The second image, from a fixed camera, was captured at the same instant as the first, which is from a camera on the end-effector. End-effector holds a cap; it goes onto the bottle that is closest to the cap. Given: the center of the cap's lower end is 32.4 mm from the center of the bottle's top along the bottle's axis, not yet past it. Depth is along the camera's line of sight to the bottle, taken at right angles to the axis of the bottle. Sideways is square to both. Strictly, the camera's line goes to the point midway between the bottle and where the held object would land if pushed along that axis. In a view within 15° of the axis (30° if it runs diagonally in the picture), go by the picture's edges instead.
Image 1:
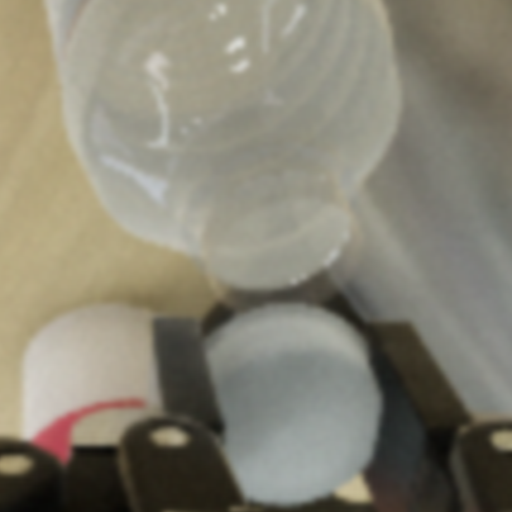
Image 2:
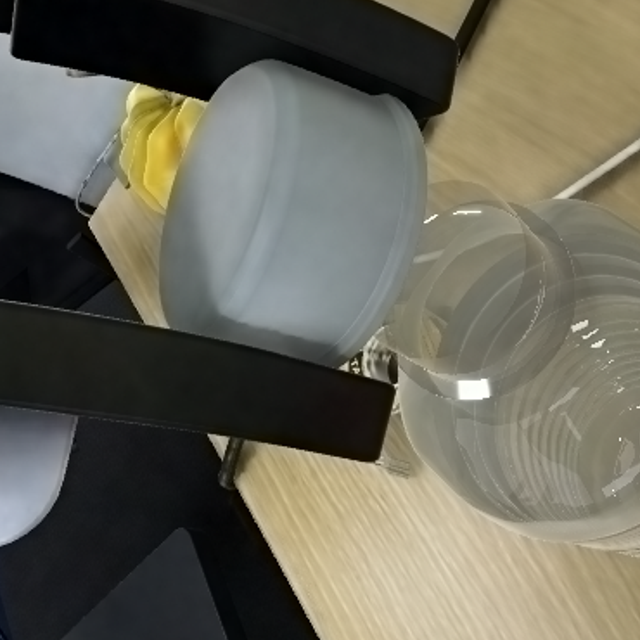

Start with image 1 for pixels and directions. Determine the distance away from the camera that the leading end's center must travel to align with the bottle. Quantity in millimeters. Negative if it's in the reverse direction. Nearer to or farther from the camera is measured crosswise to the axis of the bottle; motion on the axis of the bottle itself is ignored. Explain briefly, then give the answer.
Image 1: leading end at (279, 390), bottle at (275, 234)
Image 2: leading end at (327, 231), bottle at (460, 286)
Let g be the gap along the axis, d the offset away from image 1's camera, and s the offset to the right in image 1
s ≈ -7.1 mm
In image 1 it looks 22.6 mm out along the axis: 0.66 g + 0.75 d + 0.02 s = 22.6
In image 2 it looks 13.0 mm out along the axis: 0.57 g - 0.57 d + 0.6 s = 13.0
Solving: g = 32.2 mm, d = 2.0 mm
Answer: -2.0

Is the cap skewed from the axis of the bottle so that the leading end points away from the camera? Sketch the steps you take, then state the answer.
Leading end at (279, 390)
10 mm back along its center line: (288, 423)
If it were straight, that would be at (293, 439)
The difference has a component of 13.7 px toward the camera
At about 4.26 px/mm, that's 13.7 / 4.26 = 3.2 mm
Its back end leans asin(3.2 / 10) = 19° that way, so its leading end points away from the camera
Answer: Yes
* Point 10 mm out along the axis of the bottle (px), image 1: (288, 272)
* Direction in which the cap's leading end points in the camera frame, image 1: [0.01, -0.54, 0.84]
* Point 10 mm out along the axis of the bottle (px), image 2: (424, 258)
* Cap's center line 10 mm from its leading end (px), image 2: (232, 202)
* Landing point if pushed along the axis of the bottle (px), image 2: (475, 332)
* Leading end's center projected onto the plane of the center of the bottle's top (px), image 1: (238, 256)

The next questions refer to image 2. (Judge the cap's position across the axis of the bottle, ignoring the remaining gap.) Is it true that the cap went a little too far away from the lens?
No

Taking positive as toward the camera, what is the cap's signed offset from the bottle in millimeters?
+6.3 mm
